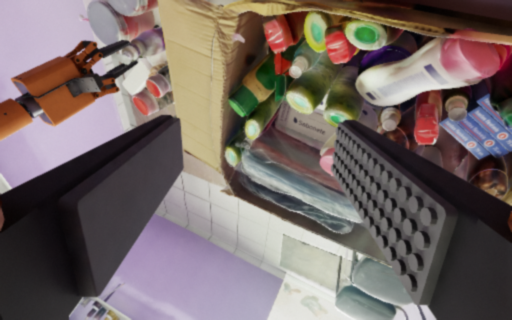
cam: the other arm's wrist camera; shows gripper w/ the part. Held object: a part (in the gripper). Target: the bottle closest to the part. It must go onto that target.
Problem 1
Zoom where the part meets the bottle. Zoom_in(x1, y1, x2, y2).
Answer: zoom_in(70, 0, 170, 100)
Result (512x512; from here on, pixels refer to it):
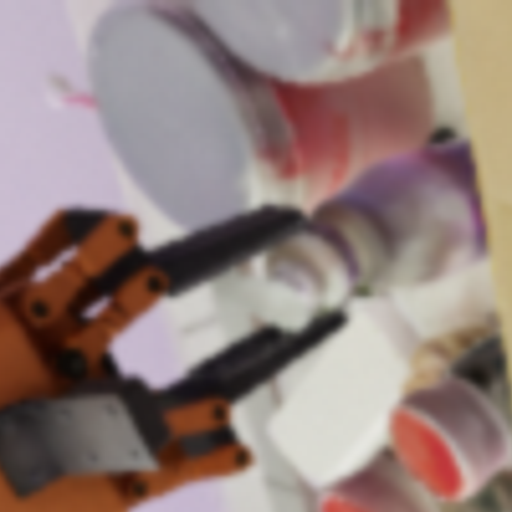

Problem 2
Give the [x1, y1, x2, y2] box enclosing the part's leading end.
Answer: [270, 229, 349, 305]

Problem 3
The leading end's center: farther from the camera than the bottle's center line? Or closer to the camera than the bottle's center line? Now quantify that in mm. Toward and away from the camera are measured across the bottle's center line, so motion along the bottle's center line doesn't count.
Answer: Unclear from this view: somewhere between 11.0 mm closer and 3.0 mm farther. A closer look or another angle would help.

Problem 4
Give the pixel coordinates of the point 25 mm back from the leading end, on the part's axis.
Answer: (282, 298)

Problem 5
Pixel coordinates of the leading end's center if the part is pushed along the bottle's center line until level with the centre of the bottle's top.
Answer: (325, 262)

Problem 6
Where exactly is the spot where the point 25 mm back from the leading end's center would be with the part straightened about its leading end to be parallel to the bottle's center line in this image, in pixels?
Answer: (260, 288)

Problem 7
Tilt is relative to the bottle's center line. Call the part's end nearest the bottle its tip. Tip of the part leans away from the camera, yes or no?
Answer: Yes

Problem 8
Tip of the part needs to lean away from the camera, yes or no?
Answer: No

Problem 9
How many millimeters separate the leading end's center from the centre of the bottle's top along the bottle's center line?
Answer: Unclear at this size: roughly 0 to 54 mm. A closer look would help.

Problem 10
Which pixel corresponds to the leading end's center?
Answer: (310, 268)

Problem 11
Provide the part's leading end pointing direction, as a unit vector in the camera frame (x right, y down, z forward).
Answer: [0.11, -0.72, 0.68]

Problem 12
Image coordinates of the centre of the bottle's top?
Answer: (324, 260)

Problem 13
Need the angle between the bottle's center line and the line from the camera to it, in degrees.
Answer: 51°
